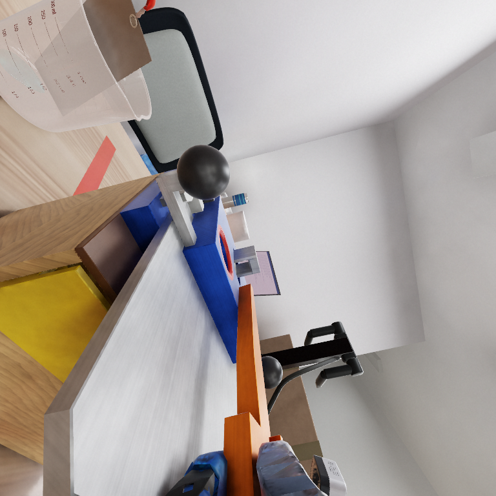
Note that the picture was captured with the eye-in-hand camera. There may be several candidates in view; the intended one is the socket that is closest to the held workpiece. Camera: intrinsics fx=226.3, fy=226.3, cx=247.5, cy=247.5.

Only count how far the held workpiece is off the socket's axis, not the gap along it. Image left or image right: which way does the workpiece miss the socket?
Image right
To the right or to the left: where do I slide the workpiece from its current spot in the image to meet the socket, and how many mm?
To the left, 1.2 mm
